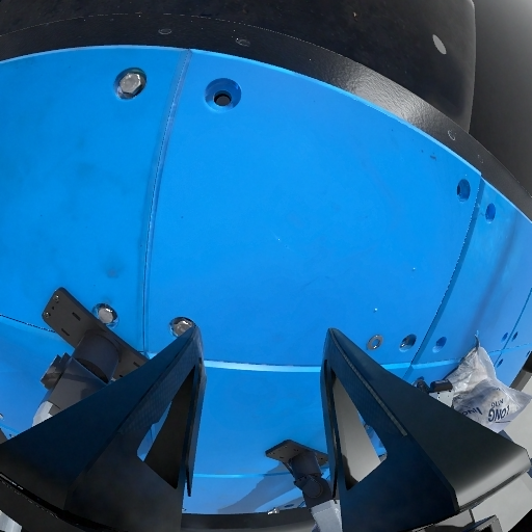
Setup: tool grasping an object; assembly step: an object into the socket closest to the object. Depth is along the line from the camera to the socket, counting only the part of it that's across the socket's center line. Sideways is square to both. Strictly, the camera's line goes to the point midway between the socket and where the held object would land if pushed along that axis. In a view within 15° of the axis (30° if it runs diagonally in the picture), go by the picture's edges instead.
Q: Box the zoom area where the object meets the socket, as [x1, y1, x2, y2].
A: [370, 340, 480, 450]
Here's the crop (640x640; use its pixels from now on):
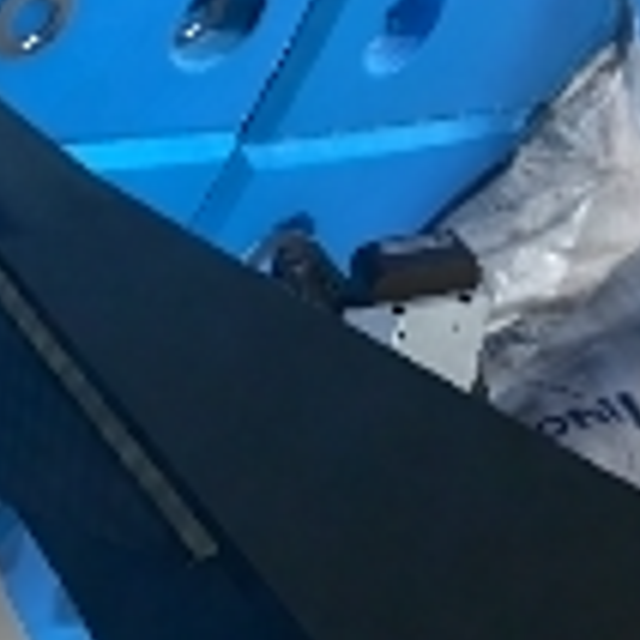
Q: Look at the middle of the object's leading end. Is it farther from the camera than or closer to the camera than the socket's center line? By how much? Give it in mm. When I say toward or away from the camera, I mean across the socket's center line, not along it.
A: Unclear from this view: probably between 15.0 mm closer and 9.0 mm farther. I'd look again from closer, or from another side.
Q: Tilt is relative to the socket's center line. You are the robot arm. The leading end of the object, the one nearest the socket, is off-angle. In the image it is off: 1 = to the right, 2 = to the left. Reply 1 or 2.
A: 1
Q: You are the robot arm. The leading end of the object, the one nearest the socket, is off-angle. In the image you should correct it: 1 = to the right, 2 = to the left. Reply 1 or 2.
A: 2
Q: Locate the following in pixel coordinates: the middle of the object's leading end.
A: (277, 257)
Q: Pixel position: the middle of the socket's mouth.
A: (276, 251)
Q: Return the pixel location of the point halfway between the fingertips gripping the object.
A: (293, 255)
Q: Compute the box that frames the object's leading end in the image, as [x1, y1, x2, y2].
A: [243, 230, 311, 283]
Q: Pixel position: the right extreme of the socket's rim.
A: (314, 216)
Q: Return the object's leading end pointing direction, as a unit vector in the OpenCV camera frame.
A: [0.07, -0.37, 0.93]
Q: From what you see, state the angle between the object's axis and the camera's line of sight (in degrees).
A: 55 degrees
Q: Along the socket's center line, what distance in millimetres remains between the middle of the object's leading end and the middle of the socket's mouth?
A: Can't tell exactly from this far: about 0 to 35 mm. A closer look would settle it.
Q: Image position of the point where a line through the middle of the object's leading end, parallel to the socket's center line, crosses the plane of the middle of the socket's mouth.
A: (270, 249)
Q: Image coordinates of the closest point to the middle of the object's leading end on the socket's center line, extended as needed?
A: (283, 259)
